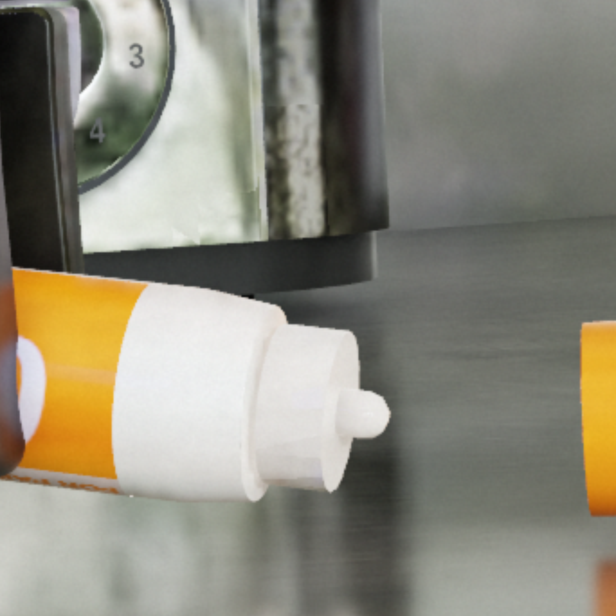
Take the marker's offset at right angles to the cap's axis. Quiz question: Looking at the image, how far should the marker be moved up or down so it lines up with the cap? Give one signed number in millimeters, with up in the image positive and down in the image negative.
-1 mm
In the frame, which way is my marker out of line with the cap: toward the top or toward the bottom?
top
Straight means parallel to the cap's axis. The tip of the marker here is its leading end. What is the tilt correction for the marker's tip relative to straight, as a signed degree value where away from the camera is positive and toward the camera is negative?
+4°
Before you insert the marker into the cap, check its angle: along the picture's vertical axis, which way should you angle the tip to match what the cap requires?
Up
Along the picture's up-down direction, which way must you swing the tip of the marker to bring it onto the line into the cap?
Upward
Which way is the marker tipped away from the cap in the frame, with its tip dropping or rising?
dropping
